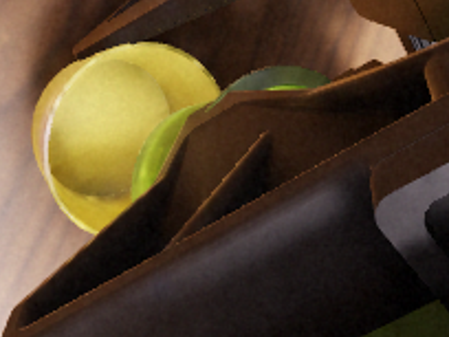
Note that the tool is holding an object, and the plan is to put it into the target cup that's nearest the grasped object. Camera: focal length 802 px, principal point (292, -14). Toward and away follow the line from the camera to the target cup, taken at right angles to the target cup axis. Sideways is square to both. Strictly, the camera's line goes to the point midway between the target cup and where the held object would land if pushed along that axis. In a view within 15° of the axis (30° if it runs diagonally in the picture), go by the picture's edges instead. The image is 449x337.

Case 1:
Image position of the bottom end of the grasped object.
(199, 183)
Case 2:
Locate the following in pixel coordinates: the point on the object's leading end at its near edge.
(135, 156)
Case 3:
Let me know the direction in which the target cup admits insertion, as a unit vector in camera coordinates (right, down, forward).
[-0.55, 0.01, 0.83]
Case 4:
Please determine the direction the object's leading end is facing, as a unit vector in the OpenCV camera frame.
[-0.65, 0.11, 0.75]
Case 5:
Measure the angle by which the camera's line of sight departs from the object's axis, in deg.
34°
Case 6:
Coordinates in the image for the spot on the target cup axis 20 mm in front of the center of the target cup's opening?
(174, 153)
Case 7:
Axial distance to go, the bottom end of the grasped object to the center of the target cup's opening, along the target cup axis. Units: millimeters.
17 mm
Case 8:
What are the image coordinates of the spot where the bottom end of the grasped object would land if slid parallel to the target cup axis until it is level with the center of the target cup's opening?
(171, 171)
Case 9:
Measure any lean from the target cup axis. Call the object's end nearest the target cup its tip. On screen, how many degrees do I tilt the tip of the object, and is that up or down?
8°, up
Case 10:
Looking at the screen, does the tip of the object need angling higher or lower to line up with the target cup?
Higher
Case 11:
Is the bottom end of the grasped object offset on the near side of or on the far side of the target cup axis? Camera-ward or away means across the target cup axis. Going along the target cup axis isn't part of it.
Far side
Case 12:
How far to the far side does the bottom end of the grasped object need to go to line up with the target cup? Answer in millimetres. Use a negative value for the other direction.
-11
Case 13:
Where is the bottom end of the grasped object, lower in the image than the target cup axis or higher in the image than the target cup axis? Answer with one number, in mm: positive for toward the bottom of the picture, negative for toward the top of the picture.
4
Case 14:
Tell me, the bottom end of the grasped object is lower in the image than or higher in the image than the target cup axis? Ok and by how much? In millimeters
Lower, 4 mm
